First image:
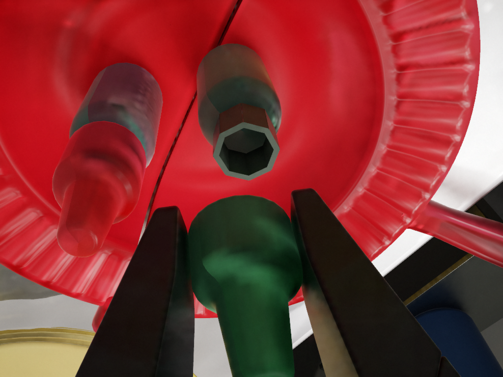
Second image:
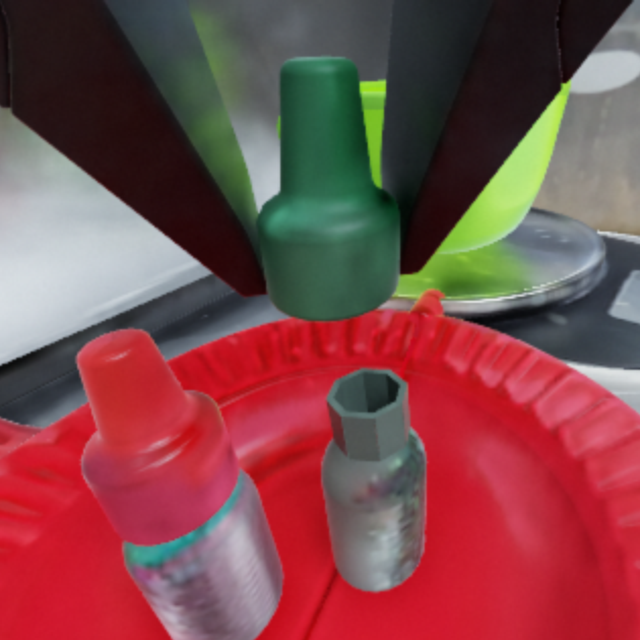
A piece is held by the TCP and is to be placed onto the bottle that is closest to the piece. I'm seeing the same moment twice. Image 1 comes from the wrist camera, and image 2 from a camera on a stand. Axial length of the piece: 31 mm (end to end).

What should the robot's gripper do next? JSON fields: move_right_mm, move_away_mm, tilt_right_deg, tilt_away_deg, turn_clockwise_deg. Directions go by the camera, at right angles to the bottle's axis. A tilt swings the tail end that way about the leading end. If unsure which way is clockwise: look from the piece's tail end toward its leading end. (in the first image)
{"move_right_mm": 3.0, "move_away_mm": -3.6, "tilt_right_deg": -1, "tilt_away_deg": -6, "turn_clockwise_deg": 0}
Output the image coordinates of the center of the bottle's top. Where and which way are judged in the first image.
(246, 152)
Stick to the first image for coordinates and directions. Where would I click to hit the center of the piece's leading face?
(239, 230)
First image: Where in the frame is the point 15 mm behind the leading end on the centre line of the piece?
(246, 293)
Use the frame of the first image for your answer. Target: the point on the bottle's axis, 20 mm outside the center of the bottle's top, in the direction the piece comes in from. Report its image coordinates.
(252, 202)
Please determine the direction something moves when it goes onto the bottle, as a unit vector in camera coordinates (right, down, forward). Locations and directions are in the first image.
[-0.07, -0.56, 0.82]
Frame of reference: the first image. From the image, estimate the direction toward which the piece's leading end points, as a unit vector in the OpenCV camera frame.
[-0.09, -0.65, 0.75]
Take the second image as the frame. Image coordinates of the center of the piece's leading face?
(335, 288)
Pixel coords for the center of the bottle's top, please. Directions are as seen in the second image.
(366, 391)
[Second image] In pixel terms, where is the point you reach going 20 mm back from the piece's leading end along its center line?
(318, 156)
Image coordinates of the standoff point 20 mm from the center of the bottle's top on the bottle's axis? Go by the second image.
(354, 299)
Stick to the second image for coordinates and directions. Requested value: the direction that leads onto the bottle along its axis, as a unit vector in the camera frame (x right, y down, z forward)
[0.05, 0.87, 0.49]
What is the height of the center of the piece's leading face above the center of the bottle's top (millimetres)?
24.0
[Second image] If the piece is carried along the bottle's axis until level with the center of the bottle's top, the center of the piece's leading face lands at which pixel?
(353, 405)
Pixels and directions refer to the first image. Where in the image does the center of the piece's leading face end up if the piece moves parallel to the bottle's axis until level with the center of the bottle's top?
(235, 166)
